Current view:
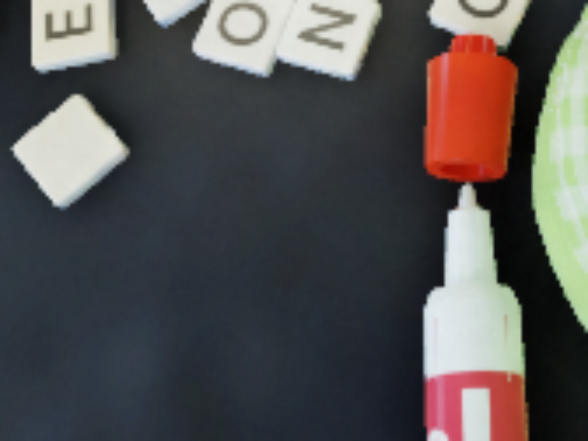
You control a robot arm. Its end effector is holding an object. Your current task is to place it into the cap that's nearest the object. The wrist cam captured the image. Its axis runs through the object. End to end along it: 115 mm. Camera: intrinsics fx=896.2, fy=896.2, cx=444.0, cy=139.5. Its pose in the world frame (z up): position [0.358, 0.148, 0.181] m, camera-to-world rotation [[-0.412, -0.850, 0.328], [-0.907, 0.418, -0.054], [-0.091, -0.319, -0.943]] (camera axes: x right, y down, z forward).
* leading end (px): [467, 185]
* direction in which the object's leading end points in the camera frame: [-0.03, -0.91, 0.42]
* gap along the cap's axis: 2.8 mm
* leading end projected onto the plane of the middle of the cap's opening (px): [468, 171]
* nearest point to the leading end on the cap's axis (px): [464, 184]
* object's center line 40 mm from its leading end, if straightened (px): [454, 392]

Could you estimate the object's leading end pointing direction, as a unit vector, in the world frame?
[0.92, -0.38, -0.10]

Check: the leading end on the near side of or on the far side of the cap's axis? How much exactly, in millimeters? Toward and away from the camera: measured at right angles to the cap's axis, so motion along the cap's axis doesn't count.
Hard to tell from this view: probably between 1.0 mm to the near side and 10.0 mm to the far side. I'd look again from closer, or from another side.

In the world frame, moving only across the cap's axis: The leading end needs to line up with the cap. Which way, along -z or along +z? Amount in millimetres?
Hard to tell from this view: somewhere between 3.0 mm -z and 7.0 mm +z. I'd look again from closer, or from another side.

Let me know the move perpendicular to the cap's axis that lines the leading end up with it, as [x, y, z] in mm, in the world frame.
[0.2, 0.4, 0.6]

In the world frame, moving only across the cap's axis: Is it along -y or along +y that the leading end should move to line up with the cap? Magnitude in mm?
+y, 0.4 mm

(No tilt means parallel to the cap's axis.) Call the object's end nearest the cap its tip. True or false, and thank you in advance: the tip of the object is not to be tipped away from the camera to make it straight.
True

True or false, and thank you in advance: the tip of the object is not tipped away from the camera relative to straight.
False

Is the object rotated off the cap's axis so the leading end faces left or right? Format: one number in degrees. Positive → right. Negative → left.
-5

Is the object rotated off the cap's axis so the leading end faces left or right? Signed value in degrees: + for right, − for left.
-5
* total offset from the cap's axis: 0.8 mm
